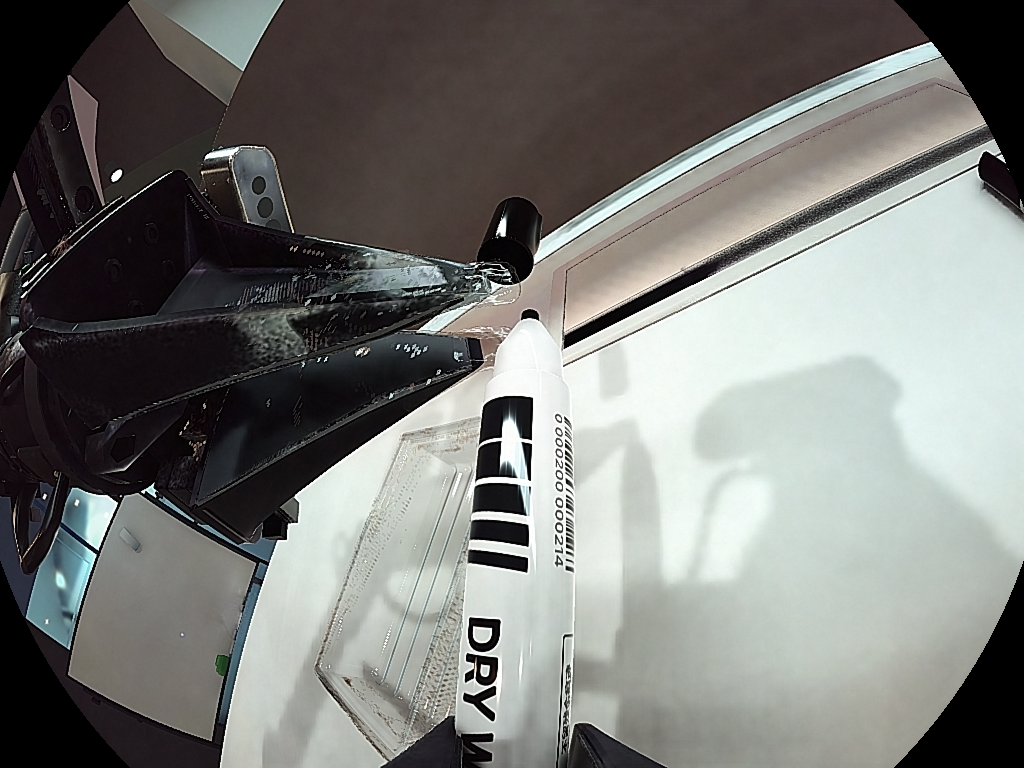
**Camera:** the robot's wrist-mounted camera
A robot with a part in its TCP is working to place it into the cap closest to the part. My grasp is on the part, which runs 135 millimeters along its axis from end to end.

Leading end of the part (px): x=530, y=309
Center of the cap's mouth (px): x=505, y=261
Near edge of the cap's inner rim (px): x=508, y=239
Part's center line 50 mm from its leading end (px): x=521, y=545
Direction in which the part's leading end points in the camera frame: [0.05, -0.80, 0.60]
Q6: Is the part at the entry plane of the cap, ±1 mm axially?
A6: No
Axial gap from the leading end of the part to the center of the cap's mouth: 20 mm
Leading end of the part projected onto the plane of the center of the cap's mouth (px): x=535, y=264
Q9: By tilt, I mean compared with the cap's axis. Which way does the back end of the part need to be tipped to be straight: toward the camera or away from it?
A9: The back end needs to be tipped toward the camera.
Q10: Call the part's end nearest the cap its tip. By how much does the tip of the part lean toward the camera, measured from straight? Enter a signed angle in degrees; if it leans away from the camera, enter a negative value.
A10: 5°
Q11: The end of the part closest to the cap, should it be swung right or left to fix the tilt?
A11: It should be swung right.
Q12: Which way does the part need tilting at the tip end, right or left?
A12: Right
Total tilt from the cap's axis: 6°
